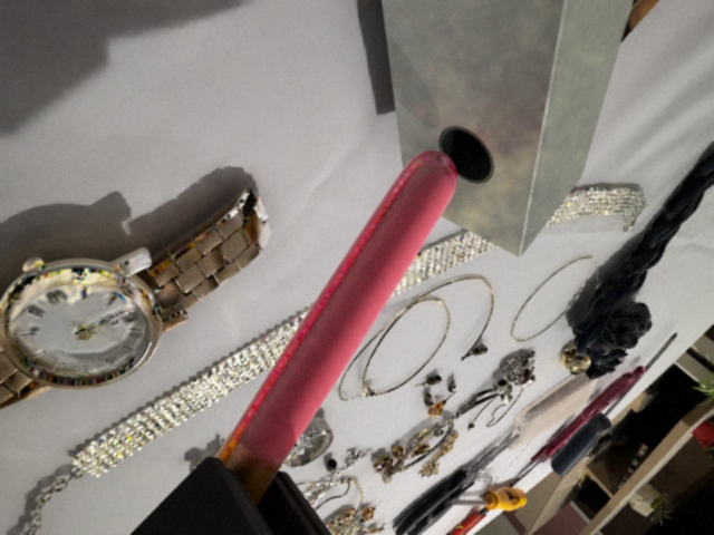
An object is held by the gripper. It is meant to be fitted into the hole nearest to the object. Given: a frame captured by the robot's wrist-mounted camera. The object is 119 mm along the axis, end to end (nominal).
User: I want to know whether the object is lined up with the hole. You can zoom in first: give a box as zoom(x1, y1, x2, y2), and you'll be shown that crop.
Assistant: zoom(240, 60, 550, 370)
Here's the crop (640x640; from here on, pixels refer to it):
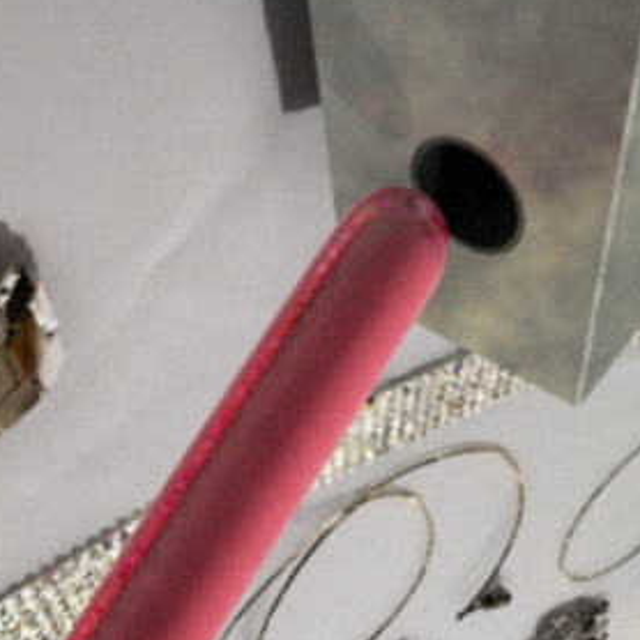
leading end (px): [422, 200]
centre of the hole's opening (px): [466, 197]
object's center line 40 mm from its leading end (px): [211, 524]
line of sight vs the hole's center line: 55°
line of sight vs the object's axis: 64°
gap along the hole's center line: 3.8 mm
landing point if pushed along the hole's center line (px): [443, 177]

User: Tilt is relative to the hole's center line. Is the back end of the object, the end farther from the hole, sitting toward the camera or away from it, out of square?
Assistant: Away from it

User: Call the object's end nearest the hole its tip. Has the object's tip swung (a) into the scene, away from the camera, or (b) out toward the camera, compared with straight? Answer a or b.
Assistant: b
